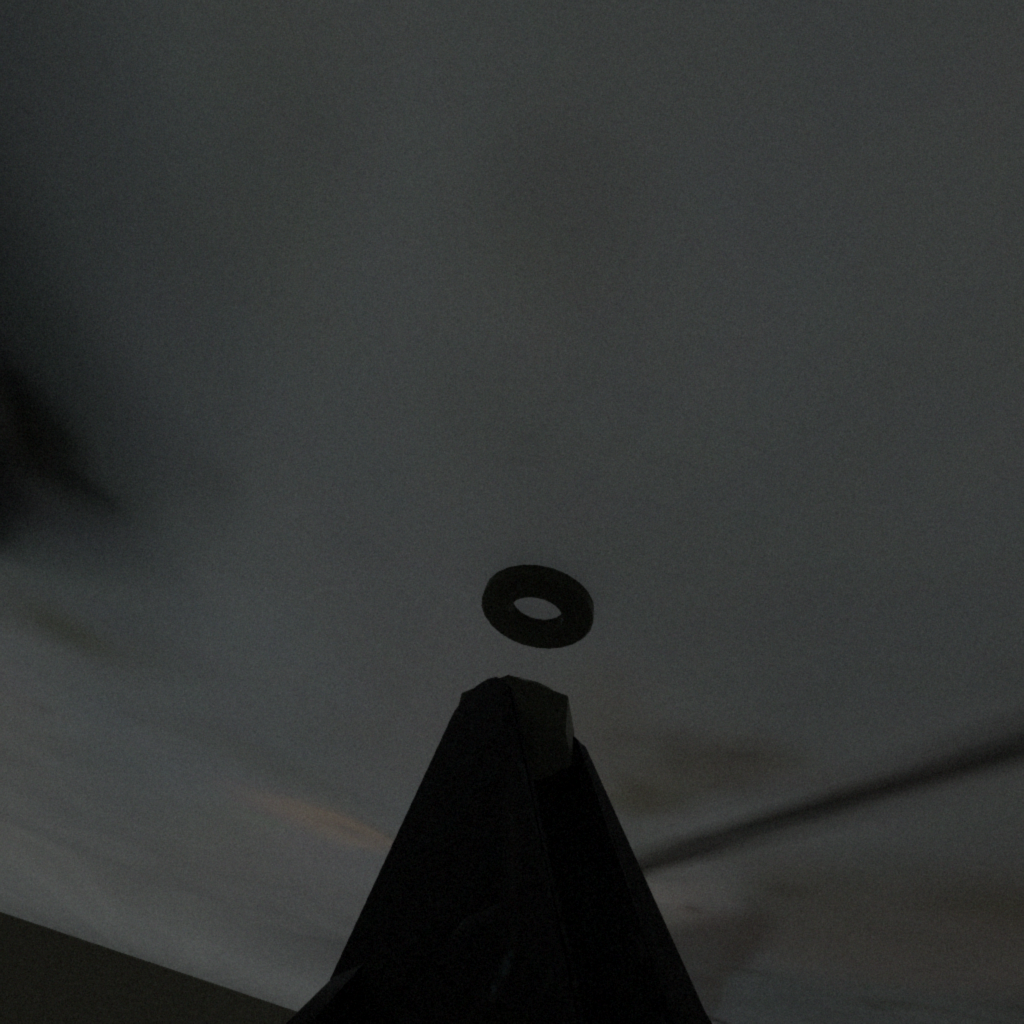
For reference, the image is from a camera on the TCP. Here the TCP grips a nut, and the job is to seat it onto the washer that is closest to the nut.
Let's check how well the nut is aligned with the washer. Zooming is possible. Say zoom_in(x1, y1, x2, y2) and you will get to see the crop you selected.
zoom_in(420, 540, 660, 780)
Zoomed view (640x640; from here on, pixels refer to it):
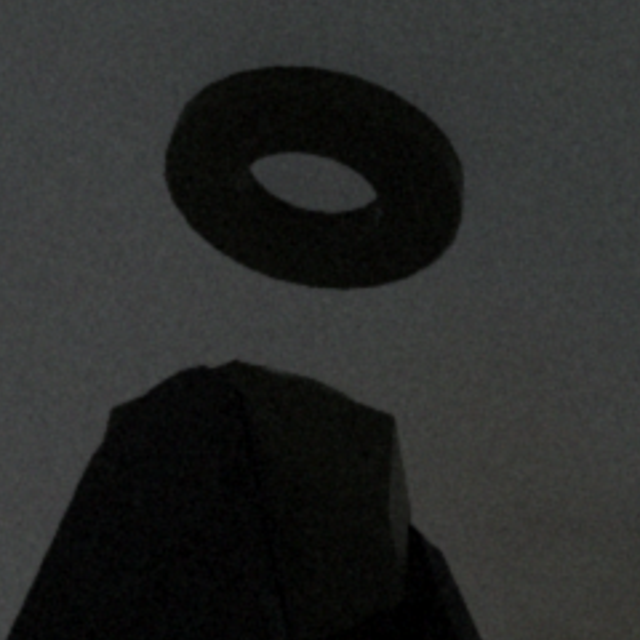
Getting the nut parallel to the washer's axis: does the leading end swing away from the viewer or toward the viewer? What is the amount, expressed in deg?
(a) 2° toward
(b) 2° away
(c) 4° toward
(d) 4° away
c
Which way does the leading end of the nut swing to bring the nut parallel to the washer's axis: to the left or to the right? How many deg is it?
3° right
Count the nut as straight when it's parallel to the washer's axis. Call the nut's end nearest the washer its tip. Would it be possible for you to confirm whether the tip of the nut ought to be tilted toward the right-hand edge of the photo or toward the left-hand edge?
It ought to be tilted toward the right-hand edge.
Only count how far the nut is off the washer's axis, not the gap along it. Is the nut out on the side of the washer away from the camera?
Yes
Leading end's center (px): [265, 445]
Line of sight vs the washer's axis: 52°
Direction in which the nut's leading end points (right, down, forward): [0.14, -0.59, 0.80]
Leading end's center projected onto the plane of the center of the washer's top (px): [313, 219]
